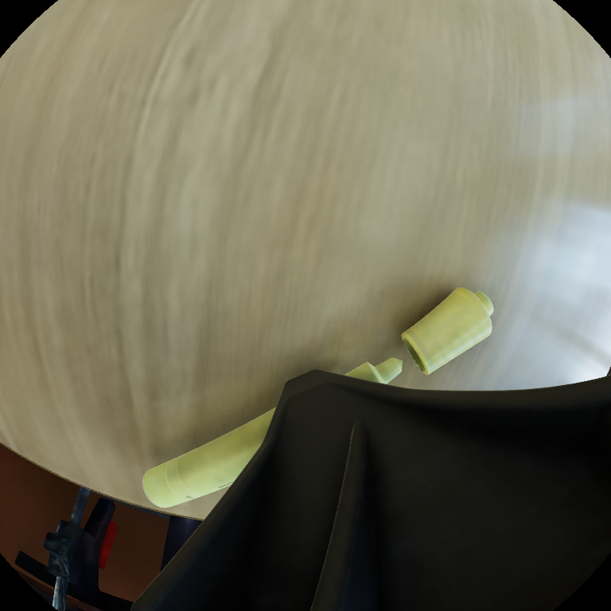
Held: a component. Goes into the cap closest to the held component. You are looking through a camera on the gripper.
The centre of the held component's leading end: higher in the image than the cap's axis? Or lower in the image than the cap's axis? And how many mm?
higher, 1 mm

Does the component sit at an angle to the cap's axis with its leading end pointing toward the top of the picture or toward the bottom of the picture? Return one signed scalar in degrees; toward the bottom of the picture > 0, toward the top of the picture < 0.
-1

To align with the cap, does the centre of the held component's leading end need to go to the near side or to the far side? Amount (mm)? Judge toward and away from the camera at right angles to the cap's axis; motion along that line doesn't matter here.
Hard to tell from this view: somewhere between 1 mm to the far side and 11 mm to the far side. I'd look again from closer, or from another side.

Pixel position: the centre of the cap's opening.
(414, 354)

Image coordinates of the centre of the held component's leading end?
(402, 360)

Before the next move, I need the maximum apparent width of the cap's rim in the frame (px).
40 px

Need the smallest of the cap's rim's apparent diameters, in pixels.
6 px

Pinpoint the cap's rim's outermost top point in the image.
(403, 338)

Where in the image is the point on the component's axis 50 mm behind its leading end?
(267, 441)

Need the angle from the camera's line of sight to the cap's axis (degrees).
82°

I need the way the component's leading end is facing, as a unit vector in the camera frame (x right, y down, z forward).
[0.83, -0.56, -0.08]

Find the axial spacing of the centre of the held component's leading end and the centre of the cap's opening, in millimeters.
5 mm

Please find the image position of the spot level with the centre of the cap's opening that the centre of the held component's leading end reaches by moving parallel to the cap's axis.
(414, 352)

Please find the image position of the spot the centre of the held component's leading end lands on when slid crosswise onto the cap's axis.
(402, 362)
